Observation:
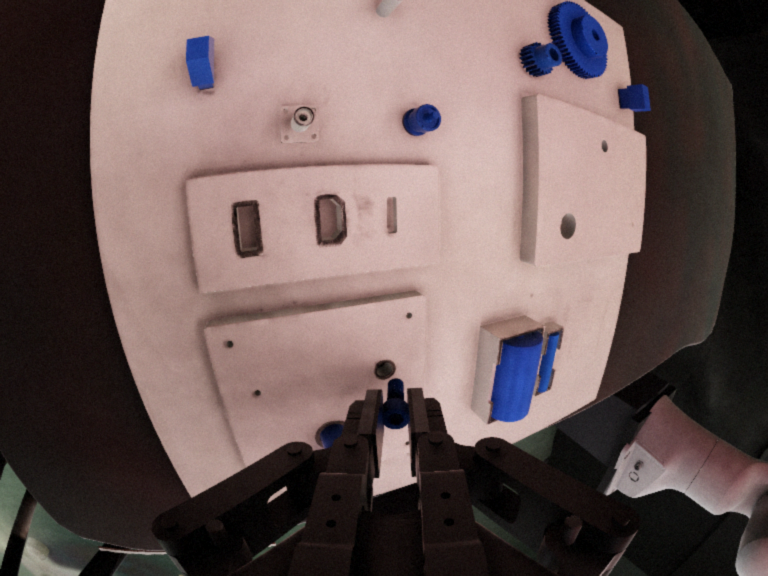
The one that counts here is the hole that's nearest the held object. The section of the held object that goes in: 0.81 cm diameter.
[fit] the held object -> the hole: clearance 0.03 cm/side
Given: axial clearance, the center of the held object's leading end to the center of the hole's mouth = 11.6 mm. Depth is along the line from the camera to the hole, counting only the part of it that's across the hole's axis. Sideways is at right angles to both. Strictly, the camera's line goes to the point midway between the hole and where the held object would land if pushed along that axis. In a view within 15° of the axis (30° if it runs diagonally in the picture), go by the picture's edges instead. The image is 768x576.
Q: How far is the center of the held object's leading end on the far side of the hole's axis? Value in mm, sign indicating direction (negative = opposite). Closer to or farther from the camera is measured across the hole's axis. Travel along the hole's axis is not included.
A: 3.0
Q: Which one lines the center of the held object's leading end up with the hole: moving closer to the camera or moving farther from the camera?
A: Closer
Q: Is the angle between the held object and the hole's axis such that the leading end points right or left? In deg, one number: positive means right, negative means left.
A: 19.9
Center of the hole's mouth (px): [384, 369]
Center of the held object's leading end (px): [395, 384]
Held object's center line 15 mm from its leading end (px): [395, 401]
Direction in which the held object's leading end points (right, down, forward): [0.03, -0.31, 0.95]
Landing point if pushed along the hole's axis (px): [387, 373]
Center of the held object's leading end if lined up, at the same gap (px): [392, 380]
